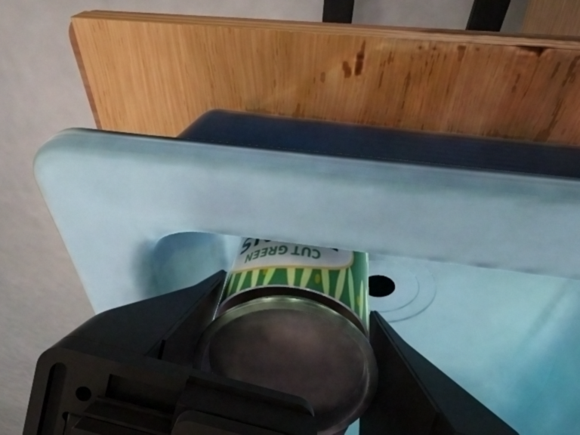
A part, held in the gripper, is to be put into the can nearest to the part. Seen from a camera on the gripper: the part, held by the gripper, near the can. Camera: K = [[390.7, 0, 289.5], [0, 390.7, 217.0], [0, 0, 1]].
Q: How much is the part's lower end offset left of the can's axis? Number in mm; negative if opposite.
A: 0
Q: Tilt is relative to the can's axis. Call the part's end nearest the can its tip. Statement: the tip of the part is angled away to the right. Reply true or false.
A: false
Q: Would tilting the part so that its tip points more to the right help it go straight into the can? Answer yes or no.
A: yes
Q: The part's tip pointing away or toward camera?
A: away
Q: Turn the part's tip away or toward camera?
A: toward
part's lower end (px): [286, 358]
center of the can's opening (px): [290, 336]
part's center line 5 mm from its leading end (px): [284, 368]
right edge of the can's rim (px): [365, 350]
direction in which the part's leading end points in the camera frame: [0.07, -0.40, 0.91]
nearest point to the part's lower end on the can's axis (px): [286, 360]
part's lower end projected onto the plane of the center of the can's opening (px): [289, 334]
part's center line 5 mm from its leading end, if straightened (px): [283, 371]
